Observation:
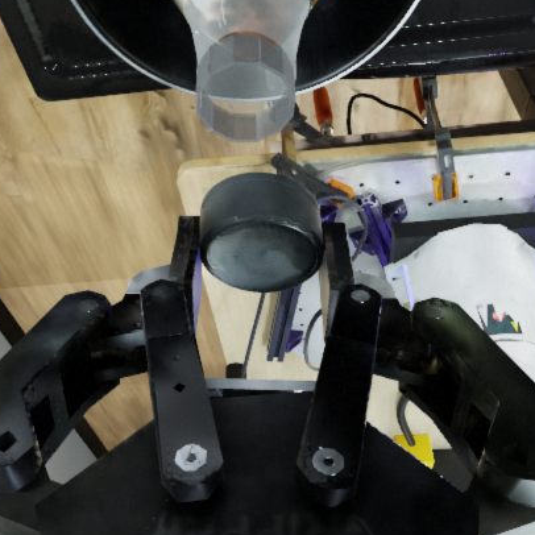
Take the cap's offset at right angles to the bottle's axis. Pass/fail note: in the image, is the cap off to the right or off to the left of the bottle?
Off to the right
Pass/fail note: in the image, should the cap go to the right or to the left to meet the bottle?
To the left
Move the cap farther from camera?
No
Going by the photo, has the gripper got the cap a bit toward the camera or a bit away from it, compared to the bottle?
A bit away from the camera, 20 mm.
